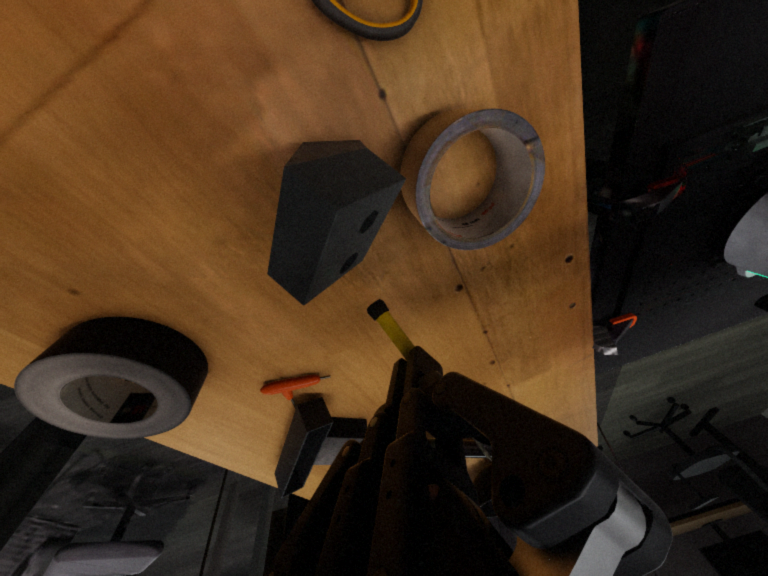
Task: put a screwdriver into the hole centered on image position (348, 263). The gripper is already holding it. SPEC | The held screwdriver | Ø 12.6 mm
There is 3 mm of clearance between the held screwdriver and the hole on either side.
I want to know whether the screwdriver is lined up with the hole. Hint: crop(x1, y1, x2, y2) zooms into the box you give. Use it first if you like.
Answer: crop(280, 190, 440, 350)
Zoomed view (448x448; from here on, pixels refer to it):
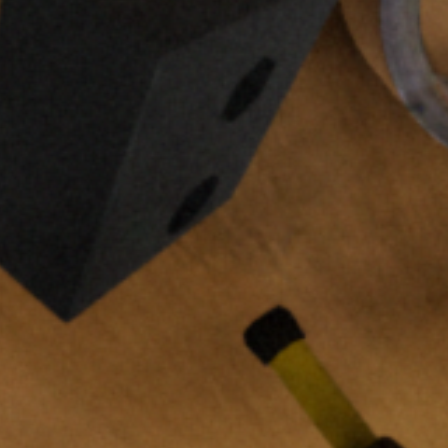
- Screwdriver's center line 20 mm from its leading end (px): x=316, y=391
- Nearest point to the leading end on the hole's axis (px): x=293, y=289

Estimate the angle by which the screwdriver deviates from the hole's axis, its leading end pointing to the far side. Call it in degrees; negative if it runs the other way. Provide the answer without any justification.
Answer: 7

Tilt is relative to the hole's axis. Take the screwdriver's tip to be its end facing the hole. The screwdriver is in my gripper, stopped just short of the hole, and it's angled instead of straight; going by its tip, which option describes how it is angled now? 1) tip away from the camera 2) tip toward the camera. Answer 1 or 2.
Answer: 1

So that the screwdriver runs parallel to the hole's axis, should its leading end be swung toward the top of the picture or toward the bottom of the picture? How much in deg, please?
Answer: 12° down
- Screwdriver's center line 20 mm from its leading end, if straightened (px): x=330, y=378
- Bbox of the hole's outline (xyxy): [167, 175, 218, 234]
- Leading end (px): x=262, y=320

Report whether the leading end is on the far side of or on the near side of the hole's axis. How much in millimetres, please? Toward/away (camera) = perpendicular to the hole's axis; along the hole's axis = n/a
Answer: Hard to tell from this view: somewhere between 14.0 mm to the near side and 2.0 mm to the near side. I'd look again from closer, or from another side.
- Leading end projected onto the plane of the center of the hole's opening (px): x=155, y=229
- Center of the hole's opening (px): x=192, y=205
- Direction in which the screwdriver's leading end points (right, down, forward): [-0.60, -0.77, 0.21]
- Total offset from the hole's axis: 15.7 mm
